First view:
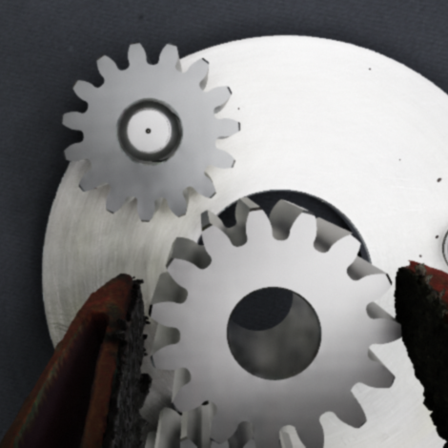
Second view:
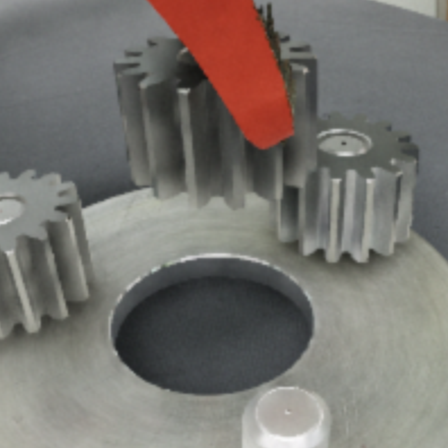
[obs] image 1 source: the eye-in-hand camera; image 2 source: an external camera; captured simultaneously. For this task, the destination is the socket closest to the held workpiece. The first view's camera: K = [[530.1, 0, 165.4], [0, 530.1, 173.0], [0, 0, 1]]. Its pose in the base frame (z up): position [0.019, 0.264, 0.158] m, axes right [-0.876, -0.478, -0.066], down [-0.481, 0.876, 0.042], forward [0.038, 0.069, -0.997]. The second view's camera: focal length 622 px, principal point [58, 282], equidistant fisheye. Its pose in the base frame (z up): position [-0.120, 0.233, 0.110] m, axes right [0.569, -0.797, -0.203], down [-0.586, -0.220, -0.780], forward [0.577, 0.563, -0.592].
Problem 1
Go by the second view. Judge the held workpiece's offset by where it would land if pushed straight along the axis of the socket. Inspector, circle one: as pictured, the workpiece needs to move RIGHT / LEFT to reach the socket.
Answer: Left
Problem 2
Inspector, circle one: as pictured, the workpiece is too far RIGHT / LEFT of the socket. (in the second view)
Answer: Right
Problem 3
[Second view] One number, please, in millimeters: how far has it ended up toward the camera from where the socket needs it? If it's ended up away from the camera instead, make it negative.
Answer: -10.6 mm
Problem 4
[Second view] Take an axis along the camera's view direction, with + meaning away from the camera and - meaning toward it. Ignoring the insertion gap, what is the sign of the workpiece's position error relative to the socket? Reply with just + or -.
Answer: +
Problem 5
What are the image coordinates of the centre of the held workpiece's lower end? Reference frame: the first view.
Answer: [256, 295]
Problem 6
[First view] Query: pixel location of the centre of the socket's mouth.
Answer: [280, 280]
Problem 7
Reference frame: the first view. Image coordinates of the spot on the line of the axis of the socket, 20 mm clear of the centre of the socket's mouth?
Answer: [292, 299]
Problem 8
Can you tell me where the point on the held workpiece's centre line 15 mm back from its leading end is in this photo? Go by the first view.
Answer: [265, 315]
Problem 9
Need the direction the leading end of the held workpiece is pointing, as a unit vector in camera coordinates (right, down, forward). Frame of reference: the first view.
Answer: [0.06, -0.02, 1.00]
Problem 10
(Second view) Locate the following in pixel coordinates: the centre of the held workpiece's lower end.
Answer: [222, 160]
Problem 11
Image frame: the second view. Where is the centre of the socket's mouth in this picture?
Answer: [211, 316]
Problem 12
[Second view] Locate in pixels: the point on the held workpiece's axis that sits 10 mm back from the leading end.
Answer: [219, 120]
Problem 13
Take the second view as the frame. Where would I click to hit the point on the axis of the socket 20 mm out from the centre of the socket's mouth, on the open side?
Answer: [207, 249]
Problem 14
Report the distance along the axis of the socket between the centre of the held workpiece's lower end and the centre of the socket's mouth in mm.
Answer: 36.7 mm
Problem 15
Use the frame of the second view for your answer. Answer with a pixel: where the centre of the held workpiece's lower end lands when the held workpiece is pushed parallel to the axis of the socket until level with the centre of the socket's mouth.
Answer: [230, 287]
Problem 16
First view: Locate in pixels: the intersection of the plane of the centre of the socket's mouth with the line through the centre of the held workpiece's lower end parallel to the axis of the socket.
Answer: [243, 260]
